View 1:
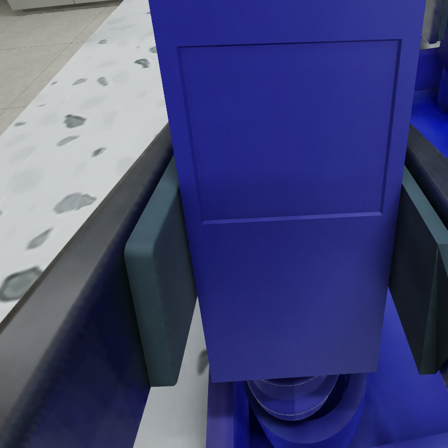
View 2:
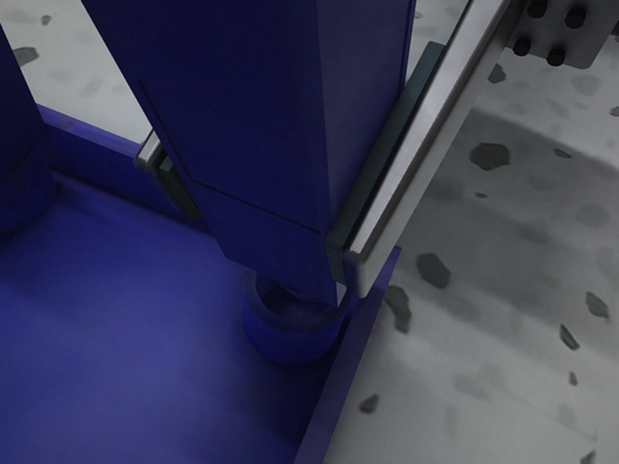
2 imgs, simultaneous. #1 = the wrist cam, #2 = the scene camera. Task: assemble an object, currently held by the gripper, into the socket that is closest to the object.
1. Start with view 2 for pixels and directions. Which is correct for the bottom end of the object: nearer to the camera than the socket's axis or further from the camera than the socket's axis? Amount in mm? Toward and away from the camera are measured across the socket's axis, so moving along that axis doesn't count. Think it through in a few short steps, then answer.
View 2: lower end at (314, 268), socket at (297, 281)
View 1: lower end at (290, 370), socket at (303, 356)
Let g be the gap along the axis, d the offset away from view 2's camera, and s the offset to the right in view 2
s ≈ 4.1 mm
In view 2 it looks 4.4 mm out along the axis: 0.49 g + 0.87 d - 0.02 s = 4.4
In view 1 it looks -2.0 mm out along the axis: 0.3 g - 0.94 d - 0.16 s = -2.0
Solving: g = 4.2 mm, d = 2.8 mm
So: Further, 2.8 mm
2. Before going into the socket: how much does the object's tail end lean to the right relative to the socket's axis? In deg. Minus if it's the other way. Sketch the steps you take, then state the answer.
Lower end at (314, 268)
50 mm back along its center line: (299, 177)
If it were straight, that would be at (341, 148)
The difference has a component of 35.3 px to the left
At about 4.87 px/mm, that's 35.3 / 4.87 = 7.2 mm
Its tail end leans asin(7.2 / 50) = 8° that way, so its lower end points to the right
So: -8
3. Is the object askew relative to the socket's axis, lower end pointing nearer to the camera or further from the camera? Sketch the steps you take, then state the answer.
Lower end at (314, 268)
50 mm back along its center line: (299, 177)
If it were straight, that would be at (341, 148)
The difference has a component of 31.7 px nearer to the camera
At about 3.62 px/mm, that's 31.7 / 3.62 = 8.8 mm
Its tail end leans asin(8.8 / 50) = 10° that way, so its lower end points further from the camera
So: Further
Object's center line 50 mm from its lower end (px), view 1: (287, 211)
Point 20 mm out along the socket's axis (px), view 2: (304, 244)
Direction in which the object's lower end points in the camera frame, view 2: [0.07, 0.43, 0.90]
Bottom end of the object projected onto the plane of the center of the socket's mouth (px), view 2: (313, 275)
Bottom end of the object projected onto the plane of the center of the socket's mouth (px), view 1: (292, 376)
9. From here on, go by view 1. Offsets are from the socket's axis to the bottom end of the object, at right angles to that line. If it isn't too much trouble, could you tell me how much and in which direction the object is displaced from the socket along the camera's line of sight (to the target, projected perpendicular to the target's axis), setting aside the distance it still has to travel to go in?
3.2 mm toward the camera
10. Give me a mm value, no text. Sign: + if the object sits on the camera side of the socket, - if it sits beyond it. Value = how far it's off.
3.2
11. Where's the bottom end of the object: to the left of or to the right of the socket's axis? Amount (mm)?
Left, 3.7 mm
